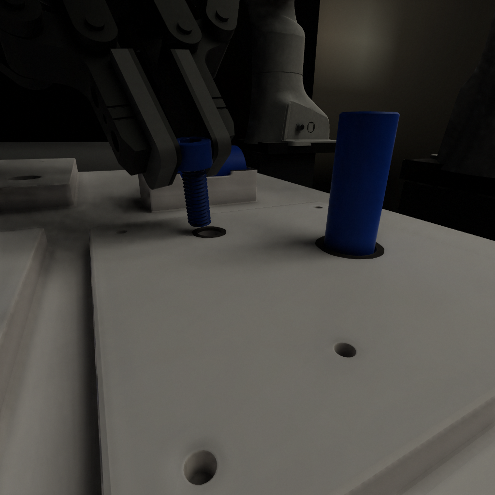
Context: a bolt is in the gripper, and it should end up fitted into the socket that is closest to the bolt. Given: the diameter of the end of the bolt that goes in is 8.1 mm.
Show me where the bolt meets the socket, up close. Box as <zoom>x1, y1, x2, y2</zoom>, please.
<zoom>140, 120, 270, 250</zoom>
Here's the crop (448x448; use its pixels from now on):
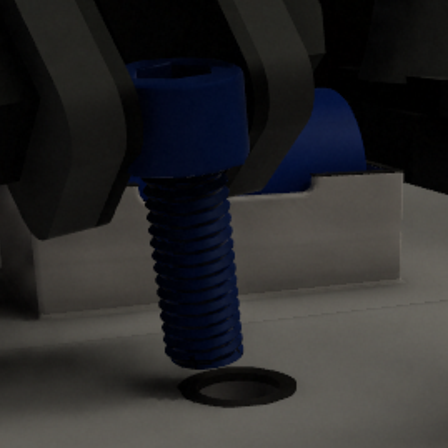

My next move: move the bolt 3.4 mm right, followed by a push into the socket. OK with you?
Not yet. Tilt the bolt's top 3° right and 9° to the far side, pivoting on its bottom. Then make that move, and push it straight in.
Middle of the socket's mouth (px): [238, 385]
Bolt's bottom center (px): [204, 352]
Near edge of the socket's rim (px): [239, 399]
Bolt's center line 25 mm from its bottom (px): [176, 109]
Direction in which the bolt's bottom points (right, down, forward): [0.02, 0.86, 0.52]
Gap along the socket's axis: 3.8 mm
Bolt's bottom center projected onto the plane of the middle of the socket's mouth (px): [206, 386]
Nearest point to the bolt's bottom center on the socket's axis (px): [237, 351]
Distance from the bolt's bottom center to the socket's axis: 3.4 mm
